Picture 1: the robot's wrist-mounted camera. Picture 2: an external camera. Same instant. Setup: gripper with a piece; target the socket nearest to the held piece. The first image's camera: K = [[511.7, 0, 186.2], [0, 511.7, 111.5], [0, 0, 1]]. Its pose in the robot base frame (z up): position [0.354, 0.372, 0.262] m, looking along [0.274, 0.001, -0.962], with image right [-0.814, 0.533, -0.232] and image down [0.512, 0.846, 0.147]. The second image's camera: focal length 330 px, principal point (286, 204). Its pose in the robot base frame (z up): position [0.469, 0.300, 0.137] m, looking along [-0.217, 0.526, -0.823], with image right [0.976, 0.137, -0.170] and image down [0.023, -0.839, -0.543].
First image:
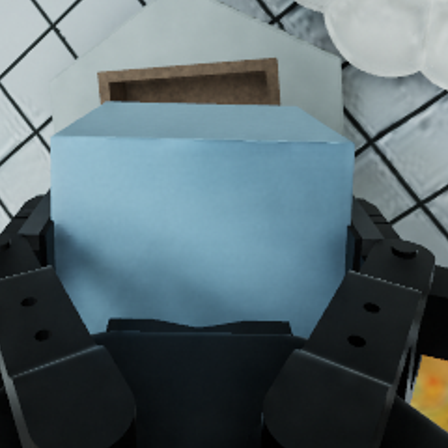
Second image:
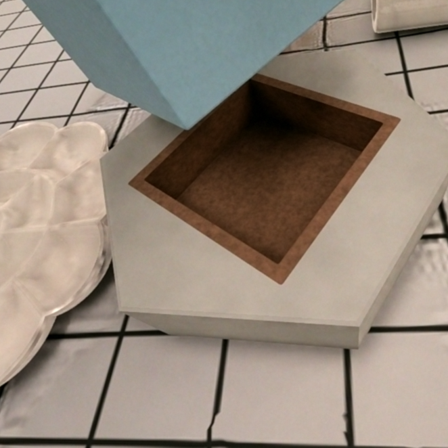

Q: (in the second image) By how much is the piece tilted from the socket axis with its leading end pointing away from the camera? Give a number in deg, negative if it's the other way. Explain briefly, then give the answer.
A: If it were straight, the piece would be seen about 63° from end-on
It's seen about 73° from end-on
Its rear end leans 73 - 63 = 10° further from the camera, so its leading end points nearer to the camera
Answer: -10
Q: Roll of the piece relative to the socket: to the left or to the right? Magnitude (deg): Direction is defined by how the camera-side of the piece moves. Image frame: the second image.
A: left, 6°
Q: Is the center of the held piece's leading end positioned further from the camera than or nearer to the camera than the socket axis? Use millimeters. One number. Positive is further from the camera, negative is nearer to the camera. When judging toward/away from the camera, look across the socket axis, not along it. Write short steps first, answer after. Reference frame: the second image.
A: The second image: leading end at (215, 42), socket at (261, 151)
The first image: leading end at (199, 196), socket at (191, 155)
Let g be the gap along the axis, d the offset away from the second image's camera, and s the offset to the right in the second image
s ≈ -2.3 mm
In the second image it looks 39.4 mm out along the axis: 0.7 g + 0.71 d + 0.01 s = 39.4
In the first image it looks 13.0 mm across the axis (right is positive): 0.98 d + 0.19 s = 13.0
Solving: g = 42.4 mm, d = 13.7 mm
Answer: 13.7
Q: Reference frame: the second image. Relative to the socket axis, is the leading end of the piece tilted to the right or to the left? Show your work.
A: Leading end at (215, 42)
10 mm back along its center line: (200, 12)
If it were straight, that would be at (204, 12)
The difference has a component of 3.9 px to the left
At about 3.17 px/mm, that's 3.9 / 3.17 = 1.2 mm
Its rear end leans asin(1.2 / 10) = 7° that way, so its leading end points to the right
Answer: right
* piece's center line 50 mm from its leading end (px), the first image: (199, 249)
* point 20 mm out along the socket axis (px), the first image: (180, 166)
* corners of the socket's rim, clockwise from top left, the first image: (107, 82), (266, 70), (277, 231), (124, 231)
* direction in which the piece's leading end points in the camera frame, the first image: [0.02, -0.13, 0.99]
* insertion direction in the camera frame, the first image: [0.23, -0.15, 0.96]
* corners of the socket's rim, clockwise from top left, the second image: (143, 179), (249, 78), (383, 122), (279, 265)
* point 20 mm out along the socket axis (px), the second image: (248, 115)
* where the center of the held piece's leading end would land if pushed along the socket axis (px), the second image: (248, 132)
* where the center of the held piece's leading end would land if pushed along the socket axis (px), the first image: (218, 168)
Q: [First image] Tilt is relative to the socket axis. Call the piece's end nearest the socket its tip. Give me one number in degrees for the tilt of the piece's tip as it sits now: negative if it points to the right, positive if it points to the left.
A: +12°
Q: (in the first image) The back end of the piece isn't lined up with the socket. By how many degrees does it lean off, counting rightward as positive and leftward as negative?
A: +12°
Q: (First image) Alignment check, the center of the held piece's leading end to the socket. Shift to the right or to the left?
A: left
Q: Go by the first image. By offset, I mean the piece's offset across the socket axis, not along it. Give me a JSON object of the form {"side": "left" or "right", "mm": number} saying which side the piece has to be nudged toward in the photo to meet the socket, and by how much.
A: {"side": "left", "mm": 12.9}
